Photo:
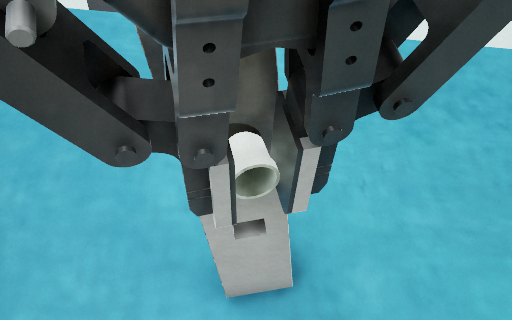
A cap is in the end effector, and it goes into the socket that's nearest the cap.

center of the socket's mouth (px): (232, 143)
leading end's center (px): (241, 144)
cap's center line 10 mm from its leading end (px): (249, 166)
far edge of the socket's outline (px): (235, 161)
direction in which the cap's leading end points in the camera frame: [-0.26, -0.73, 0.63]
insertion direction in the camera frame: [-0.14, -0.79, 0.59]
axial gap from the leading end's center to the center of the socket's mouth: 4 mm
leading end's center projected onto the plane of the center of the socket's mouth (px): (240, 135)

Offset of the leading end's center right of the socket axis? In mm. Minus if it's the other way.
3

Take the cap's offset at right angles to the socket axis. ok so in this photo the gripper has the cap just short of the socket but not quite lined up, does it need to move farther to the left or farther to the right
farther to the left

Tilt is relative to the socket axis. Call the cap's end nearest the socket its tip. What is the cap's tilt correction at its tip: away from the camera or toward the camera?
The tip needs 4° toward the camera.

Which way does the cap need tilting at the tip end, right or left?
Right

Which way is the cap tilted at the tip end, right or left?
Left

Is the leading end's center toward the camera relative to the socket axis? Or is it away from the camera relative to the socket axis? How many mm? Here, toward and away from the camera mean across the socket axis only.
4 mm toward

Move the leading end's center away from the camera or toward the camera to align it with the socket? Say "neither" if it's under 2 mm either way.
away
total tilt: 8 deg
